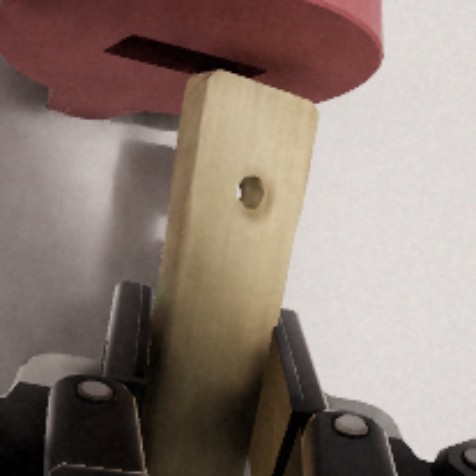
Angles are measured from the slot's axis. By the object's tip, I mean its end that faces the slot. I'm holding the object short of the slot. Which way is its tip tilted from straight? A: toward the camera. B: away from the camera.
A
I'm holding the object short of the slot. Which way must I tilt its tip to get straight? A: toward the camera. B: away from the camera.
B
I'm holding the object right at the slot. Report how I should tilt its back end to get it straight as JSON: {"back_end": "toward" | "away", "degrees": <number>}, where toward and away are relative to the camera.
{"back_end": "toward", "degrees": 4}
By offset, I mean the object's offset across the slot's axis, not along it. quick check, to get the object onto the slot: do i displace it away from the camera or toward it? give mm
toward the camera, 2.1 mm
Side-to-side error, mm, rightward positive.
12.5 mm
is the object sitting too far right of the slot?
yes
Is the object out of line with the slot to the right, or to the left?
right
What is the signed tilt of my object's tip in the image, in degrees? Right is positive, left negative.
7°
